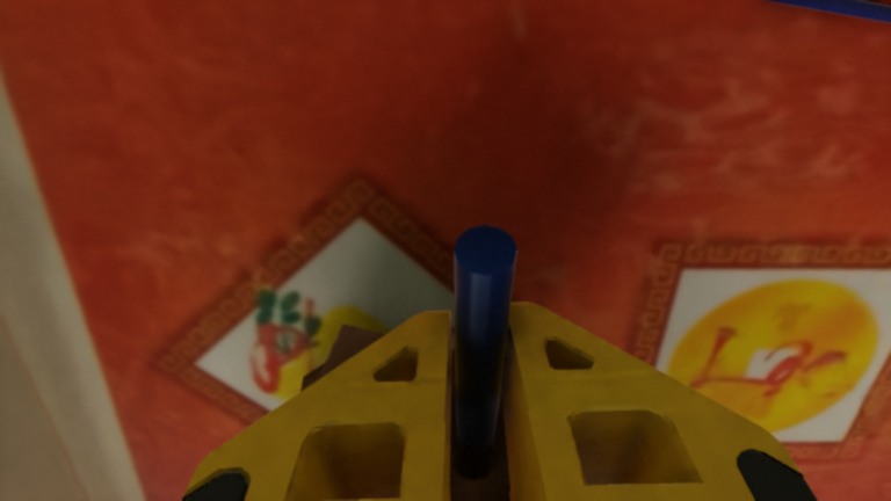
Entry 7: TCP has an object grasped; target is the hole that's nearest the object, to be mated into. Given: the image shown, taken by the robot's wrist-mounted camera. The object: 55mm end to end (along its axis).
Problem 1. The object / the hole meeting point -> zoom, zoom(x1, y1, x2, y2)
zoom(380, 290, 570, 480)
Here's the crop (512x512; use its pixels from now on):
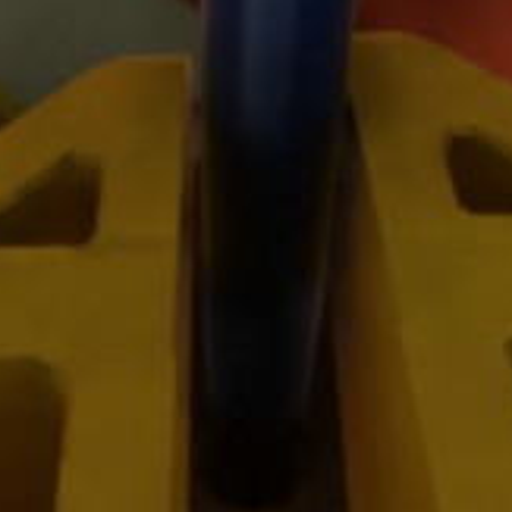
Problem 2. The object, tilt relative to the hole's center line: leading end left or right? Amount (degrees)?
right, 3°
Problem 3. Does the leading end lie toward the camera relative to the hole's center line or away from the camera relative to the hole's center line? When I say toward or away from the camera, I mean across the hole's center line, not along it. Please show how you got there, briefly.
Leading end at [258, 387], hole at [252, 454]
Gap along the axis ≈ 2.2 mm
Pushed straight in, it lands at [255, 403]
Its miss has a component of 50.5 px away from the camera
Scale that way ≈ 14.17 px/mm
Offset = 50.5 / 14.17 = 3.6 mm
Answer: away
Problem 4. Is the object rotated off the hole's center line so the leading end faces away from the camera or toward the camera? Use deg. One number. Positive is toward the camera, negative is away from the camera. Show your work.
If it were straight, the object would be seen about 28° from end-on
It's seen about 21° from end-on
Its back end leans 28 - 21 = 7° toward the camera, so its leading end points away from the camera
Answer: -7
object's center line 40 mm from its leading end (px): [275, 72]
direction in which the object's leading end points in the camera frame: [0.02, 0.59, 0.80]
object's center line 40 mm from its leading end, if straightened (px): [325, 1]
